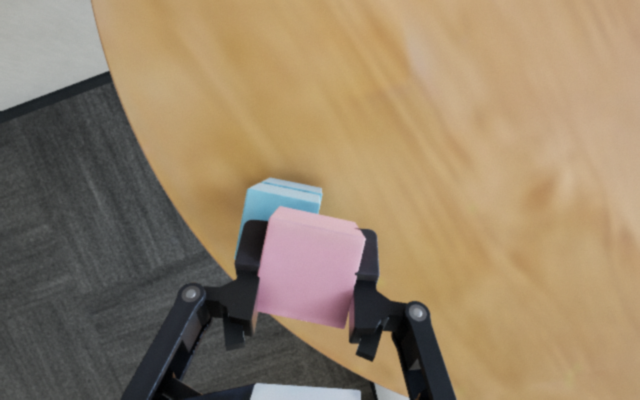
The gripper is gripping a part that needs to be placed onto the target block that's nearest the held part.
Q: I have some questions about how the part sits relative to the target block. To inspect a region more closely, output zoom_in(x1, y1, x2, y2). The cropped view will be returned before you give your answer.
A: zoom_in(190, 110, 430, 350)
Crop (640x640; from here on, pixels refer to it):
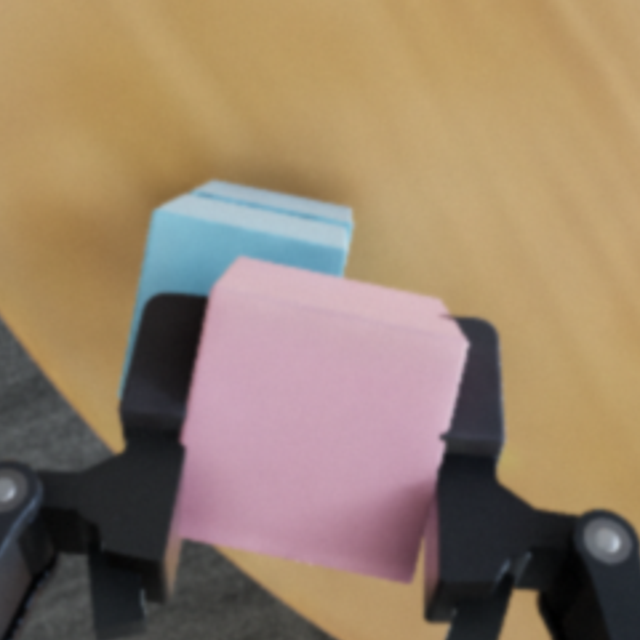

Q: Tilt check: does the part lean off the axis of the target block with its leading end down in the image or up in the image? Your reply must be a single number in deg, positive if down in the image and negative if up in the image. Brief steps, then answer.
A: Leading end at (318, 376)
30 mm back along its center line: (313, 438)
If it were straight, that would be at (312, 445)
The difference has a component of 6.7 px up in the image
At about 8.41 px/mm, that's 6.7 / 8.41 = 0.8 mm
Its back end leans asin(0.8 / 30) = 2° that way, so its leading end points down in the image
So: 2

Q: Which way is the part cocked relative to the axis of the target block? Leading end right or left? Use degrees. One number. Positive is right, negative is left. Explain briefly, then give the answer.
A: Leading end at (318, 376)
30 mm back along its center line: (313, 438)
If it were straight, that would be at (312, 445)
The difference has a component of 0.7 px right
At about 8.7 px/mm, that's 0.7 / 8.7 = 0.1 mm
Its back end leans asin(0.1 / 30) = 0° that way
So: 0

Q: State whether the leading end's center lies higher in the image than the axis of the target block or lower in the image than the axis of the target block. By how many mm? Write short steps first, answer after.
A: Leading end at (318, 376), target block at (231, 325)
Gap along the axis ≈ 7.5 mm
Pushed straight on, it lands at (319, 364)
Its miss has a component of 38.6 px down in the image
Scale that way ≈ 6.43 px/mm
Offset = 38.6 / 6.43 = 6.0 mm
So: Lower, 6.0 mm

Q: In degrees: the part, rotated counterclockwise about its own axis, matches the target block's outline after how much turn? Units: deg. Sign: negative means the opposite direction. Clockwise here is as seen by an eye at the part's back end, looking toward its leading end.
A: 0

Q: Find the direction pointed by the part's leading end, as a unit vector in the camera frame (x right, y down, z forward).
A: [-0.01, -0.10, 1.00]
